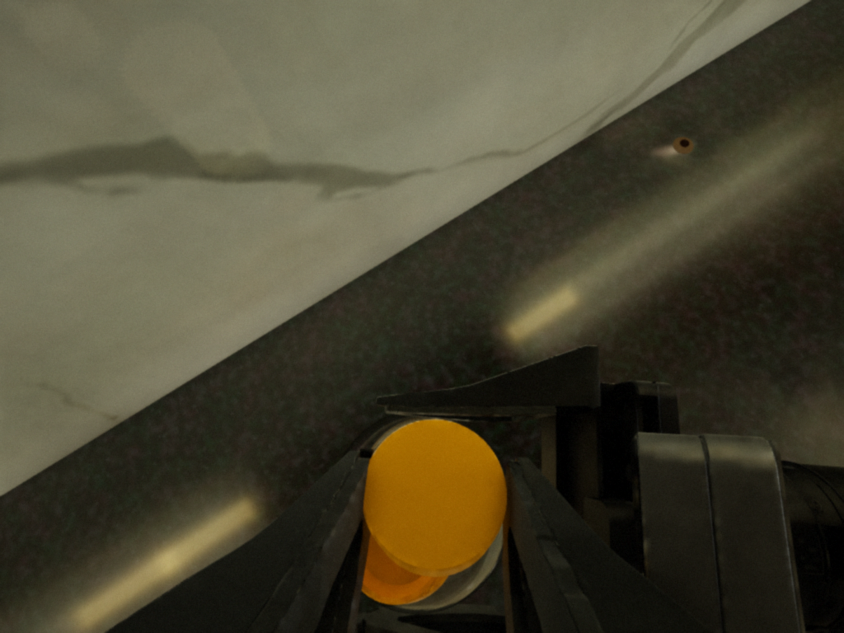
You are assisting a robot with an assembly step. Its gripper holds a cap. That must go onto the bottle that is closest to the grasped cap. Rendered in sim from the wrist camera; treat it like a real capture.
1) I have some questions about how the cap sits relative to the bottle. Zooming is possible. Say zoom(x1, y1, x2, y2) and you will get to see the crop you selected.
zoom(280, 293, 620, 633)
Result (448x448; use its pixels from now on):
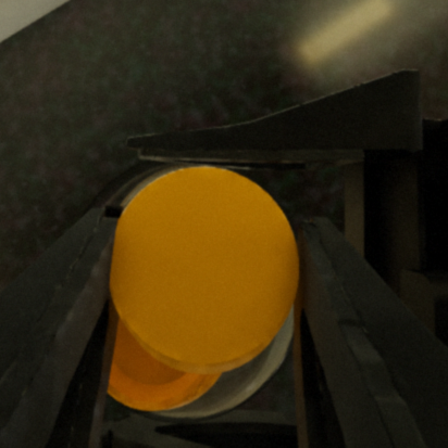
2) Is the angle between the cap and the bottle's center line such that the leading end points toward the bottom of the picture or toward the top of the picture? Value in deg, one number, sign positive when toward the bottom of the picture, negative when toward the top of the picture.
16
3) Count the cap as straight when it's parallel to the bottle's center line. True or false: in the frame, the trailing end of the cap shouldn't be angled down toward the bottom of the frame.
False
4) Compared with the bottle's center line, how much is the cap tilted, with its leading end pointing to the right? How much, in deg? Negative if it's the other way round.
-2
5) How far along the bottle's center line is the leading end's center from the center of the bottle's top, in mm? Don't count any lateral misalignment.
Hard to tell when looking along the axis: about 12 to 26 mm. A side view would settle it.
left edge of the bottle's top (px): (83, 334)
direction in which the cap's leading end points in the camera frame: [0.03, 0.54, 0.84]
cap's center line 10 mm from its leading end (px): (202, 260)
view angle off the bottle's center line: 13°
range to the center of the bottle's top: 12.3 cm
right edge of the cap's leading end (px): (291, 274)
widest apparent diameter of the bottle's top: 149 px
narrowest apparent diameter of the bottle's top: 133 px
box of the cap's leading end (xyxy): [116, 187, 291, 374]
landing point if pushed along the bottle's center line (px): (206, 265)
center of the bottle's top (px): (150, 335)
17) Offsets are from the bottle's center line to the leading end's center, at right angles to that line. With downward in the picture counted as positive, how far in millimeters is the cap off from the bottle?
-12.2 mm
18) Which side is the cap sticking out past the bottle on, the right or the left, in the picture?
right
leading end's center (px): (203, 273)
